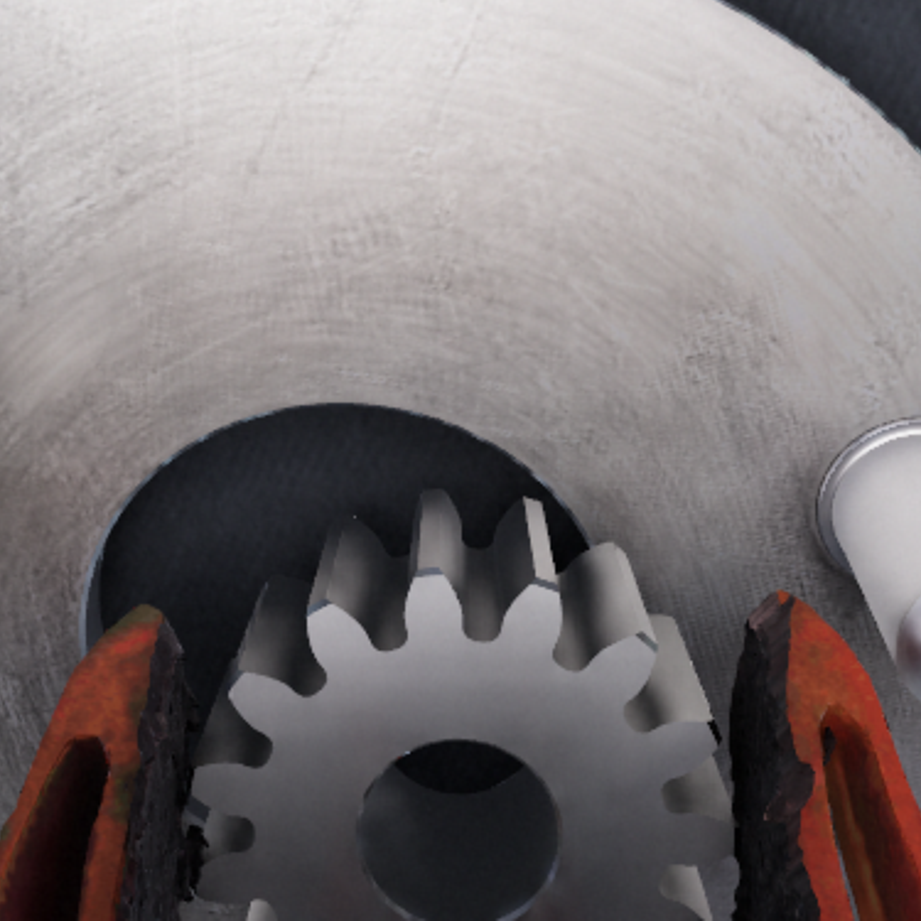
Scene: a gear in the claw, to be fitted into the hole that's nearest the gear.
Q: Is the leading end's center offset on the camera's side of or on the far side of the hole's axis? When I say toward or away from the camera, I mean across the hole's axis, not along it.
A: far side

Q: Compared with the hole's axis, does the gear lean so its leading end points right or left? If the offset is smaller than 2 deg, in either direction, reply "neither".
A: neither

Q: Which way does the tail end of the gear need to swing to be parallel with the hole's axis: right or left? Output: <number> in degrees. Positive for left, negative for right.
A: -1

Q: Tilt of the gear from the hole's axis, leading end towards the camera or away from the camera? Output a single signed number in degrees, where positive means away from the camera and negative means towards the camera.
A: 12

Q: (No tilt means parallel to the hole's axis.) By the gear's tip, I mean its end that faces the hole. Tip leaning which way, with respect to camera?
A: Away from the camera.

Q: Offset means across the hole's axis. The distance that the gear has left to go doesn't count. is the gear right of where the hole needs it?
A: yes

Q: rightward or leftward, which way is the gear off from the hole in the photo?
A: rightward
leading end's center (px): (458, 714)
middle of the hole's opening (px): (347, 650)
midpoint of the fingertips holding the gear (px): (460, 687)
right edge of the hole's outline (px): (614, 665)
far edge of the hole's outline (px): (339, 867)
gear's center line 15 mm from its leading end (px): (458, 781)
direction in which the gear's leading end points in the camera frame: [0.06, -0.18, 0.98]
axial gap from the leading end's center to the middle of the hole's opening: 8.0 mm
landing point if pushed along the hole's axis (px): (458, 667)
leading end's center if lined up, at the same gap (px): (342, 697)
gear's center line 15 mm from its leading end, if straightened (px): (459, 815)
